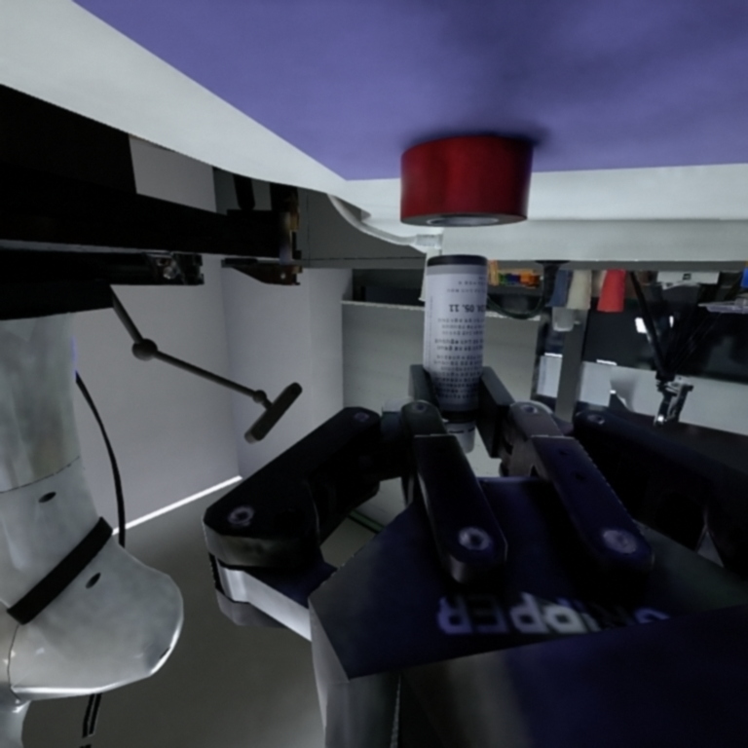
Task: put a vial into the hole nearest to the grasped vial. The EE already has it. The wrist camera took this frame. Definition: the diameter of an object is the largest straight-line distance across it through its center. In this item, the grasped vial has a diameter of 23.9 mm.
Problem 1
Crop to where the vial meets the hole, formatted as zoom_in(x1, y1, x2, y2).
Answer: zoom_in(260, 180, 580, 500)
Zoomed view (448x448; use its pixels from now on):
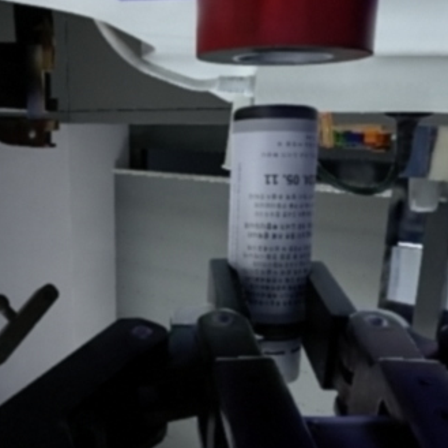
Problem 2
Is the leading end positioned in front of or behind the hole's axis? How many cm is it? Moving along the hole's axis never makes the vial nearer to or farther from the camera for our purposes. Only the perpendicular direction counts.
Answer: Unclear from this view: somewhere between 2.10 cm in front and 0.40 cm in front. A closer look or another angle would help.
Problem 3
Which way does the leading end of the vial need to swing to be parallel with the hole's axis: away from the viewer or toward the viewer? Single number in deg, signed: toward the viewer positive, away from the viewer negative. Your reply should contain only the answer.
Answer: 5
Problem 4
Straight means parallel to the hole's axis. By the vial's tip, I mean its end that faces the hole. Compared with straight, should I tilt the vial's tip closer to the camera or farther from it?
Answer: Closer to the camera.
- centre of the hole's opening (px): (282, 58)
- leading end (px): (275, 108)
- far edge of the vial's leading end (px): (275, 112)
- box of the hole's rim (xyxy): [237, 53, 328, 62]
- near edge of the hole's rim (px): (282, 53)
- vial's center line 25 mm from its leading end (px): (271, 198)
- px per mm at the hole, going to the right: 3.4
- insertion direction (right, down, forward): [0.00, -0.96, -0.27]
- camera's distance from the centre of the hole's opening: 18.1 cm
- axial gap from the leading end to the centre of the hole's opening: 1.47 cm
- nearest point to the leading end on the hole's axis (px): (279, 109)
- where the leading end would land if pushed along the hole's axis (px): (279, 52)
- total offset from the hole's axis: 1.64 cm
